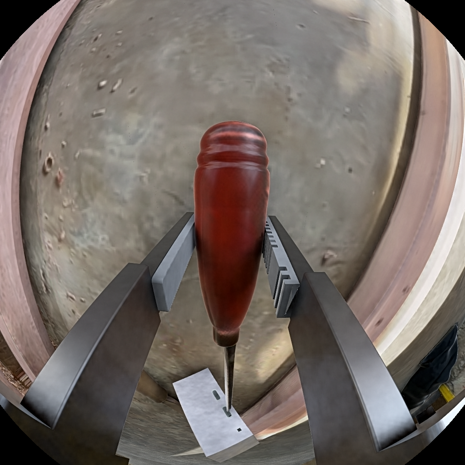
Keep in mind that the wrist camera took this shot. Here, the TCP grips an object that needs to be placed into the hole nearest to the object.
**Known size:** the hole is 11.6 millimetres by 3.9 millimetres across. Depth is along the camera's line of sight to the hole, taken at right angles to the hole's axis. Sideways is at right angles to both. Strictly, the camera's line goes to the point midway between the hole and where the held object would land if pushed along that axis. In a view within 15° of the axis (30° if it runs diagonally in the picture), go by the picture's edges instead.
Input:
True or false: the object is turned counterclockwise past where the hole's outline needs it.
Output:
False

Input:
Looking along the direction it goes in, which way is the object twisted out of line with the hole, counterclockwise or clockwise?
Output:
It's twisted 15° clockwise out of line.

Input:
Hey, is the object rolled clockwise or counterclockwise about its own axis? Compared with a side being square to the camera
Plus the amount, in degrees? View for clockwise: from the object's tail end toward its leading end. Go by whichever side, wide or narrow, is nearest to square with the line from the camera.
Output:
counterclockwise, 14 degrees

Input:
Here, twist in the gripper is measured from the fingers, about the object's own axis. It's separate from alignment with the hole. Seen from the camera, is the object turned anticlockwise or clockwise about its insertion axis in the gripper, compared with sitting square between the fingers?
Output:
Anticlockwise

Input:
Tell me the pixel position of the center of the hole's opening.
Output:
(226, 411)

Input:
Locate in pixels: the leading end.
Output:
(228, 410)

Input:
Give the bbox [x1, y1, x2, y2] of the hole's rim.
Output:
[222, 406, 231, 417]

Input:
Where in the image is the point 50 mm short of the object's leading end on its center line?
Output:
(229, 378)

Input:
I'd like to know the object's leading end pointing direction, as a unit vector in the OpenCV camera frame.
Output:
[-0.03, 0.98, 0.19]

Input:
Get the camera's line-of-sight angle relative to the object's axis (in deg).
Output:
28 degrees

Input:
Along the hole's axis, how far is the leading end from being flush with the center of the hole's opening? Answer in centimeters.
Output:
0.17 cm

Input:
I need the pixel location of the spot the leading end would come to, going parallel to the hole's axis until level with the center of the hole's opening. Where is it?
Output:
(228, 411)
